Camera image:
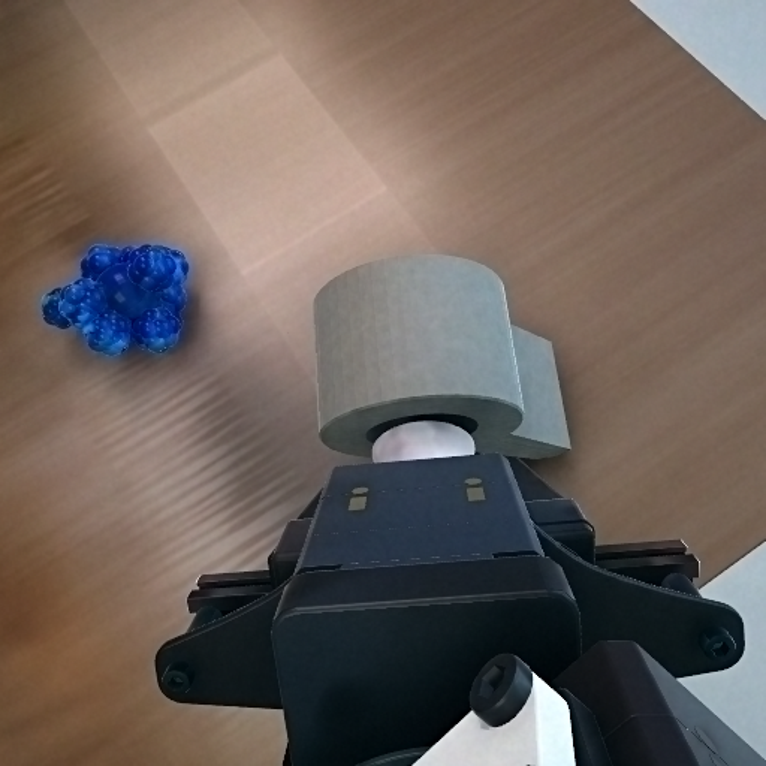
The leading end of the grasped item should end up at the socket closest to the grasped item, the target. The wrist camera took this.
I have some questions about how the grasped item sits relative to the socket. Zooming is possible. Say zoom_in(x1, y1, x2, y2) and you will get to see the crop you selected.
zoom_in(340, 330, 540, 530)
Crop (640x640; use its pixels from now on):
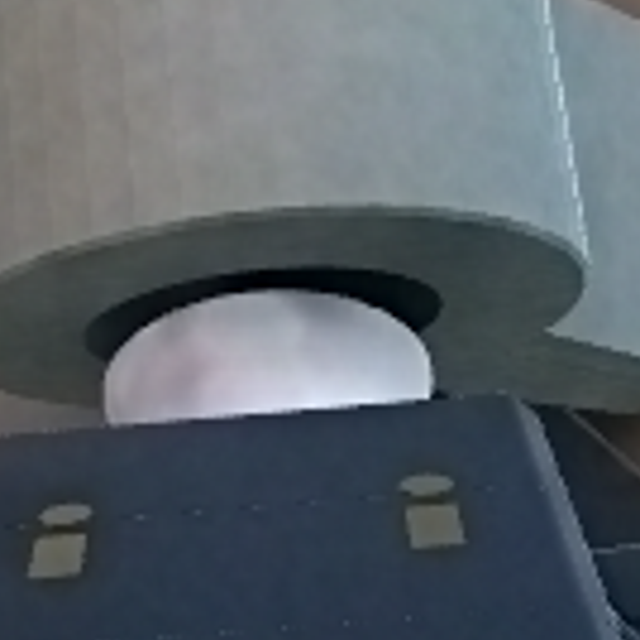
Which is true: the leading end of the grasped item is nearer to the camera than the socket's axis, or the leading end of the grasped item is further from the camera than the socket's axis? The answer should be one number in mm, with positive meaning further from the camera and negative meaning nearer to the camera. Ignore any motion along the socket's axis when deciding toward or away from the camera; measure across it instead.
2.5
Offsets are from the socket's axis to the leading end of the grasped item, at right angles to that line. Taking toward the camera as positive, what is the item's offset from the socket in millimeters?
-2.5 mm
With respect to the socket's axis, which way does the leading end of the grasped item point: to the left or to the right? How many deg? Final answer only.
1° right
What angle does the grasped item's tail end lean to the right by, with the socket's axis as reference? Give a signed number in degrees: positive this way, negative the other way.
-1
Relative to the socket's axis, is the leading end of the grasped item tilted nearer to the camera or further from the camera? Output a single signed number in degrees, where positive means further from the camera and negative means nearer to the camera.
17
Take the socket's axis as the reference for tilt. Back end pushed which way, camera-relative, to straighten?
Away from the camera.
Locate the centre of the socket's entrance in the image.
(262, 325)
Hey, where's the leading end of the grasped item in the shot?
(266, 382)
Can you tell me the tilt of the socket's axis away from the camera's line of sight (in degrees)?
74
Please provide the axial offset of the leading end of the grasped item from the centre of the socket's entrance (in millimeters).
4.5
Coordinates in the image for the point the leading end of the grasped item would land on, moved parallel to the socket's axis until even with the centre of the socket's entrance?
(261, 333)
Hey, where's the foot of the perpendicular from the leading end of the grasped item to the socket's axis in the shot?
(267, 374)
